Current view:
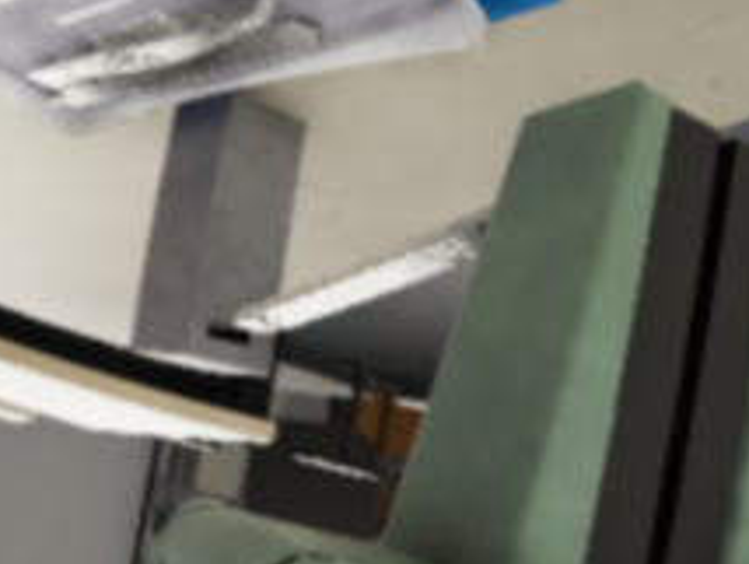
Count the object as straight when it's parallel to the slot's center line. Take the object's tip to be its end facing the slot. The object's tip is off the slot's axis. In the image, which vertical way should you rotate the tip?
Up

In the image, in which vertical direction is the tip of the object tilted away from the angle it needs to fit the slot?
Down

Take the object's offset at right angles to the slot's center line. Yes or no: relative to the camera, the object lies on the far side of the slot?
No

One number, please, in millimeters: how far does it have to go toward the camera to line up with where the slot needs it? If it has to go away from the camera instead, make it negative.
-8.3 mm

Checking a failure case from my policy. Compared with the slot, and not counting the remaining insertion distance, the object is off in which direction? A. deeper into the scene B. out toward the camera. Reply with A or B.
B

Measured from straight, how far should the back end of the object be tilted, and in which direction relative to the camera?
14.4°, away from the camera

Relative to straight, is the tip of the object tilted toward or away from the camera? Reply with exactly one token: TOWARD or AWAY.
AWAY

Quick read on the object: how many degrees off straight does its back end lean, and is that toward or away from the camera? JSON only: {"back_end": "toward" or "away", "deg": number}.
{"back_end": "toward", "deg": 14.4}

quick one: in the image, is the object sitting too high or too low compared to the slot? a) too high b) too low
a

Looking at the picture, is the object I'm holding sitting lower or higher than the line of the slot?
higher
